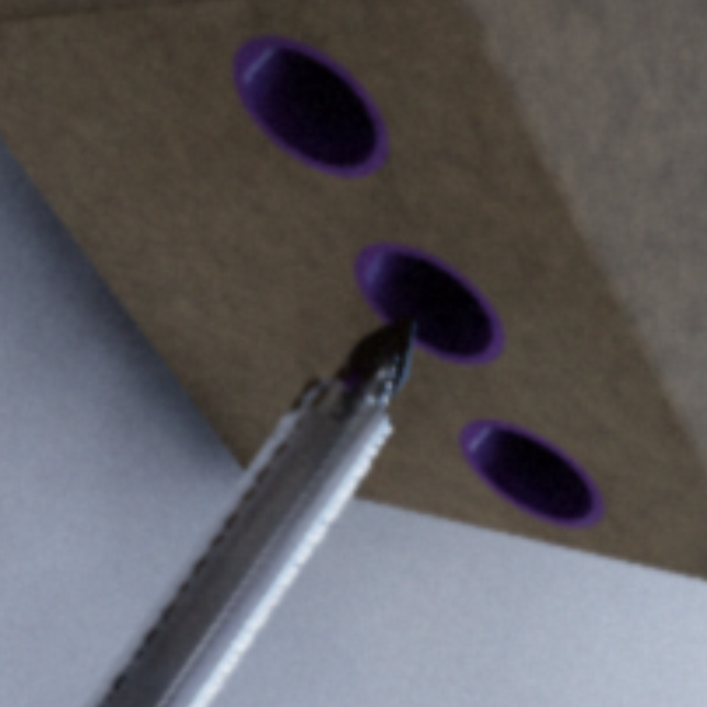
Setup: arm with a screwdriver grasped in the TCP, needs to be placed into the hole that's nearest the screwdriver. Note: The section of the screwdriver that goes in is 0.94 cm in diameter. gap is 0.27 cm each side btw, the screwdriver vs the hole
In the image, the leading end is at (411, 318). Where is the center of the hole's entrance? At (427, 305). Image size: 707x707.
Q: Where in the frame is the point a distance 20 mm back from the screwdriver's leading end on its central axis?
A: (302, 477)
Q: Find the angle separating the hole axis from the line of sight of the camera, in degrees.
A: 61
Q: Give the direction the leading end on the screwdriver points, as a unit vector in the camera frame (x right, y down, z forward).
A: [0.58, -0.79, 0.21]
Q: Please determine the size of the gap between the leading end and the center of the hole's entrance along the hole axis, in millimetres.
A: 5.3
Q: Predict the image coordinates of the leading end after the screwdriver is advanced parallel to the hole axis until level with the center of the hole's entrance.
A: (441, 280)
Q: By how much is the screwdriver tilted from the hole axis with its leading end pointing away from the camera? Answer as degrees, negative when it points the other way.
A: -2
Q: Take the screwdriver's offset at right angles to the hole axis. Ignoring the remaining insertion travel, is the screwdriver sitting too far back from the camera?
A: No.
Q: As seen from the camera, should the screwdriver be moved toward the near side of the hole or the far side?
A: far
